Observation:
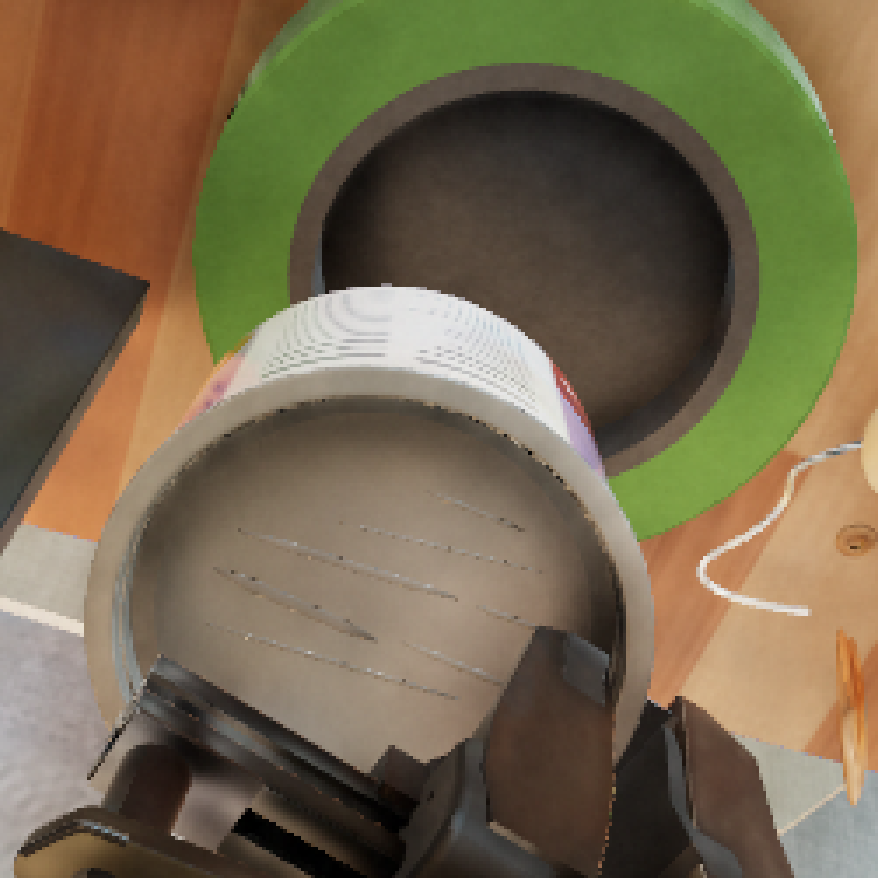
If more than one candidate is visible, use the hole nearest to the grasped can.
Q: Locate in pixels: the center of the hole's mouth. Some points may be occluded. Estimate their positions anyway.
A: [522, 298]
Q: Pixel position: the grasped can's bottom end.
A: [388, 500]
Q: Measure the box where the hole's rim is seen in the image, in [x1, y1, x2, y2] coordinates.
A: [312, 90, 733, 473]
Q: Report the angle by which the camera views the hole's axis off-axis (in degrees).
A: 27 degrees
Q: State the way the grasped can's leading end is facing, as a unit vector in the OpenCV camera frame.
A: [-0.01, -0.37, 0.93]
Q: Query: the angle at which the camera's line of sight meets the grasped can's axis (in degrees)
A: 18 degrees
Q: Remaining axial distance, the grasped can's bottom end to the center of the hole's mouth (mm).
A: 33.7 mm
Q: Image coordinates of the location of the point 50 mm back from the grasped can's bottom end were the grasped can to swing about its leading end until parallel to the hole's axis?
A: [354, 735]
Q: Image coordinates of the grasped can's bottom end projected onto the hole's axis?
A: [518, 410]
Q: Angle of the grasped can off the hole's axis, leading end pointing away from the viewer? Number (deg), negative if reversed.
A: 17
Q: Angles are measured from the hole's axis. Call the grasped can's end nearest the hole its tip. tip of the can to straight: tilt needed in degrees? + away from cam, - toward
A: -17°
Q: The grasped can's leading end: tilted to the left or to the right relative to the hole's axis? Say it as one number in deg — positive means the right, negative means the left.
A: -2
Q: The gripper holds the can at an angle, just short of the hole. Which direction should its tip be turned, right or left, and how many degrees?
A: Right, 2 degrees
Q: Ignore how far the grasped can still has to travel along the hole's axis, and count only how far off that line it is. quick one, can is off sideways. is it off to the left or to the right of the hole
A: to the left
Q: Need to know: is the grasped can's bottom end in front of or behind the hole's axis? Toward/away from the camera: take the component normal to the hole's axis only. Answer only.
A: behind
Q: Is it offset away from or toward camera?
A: Away
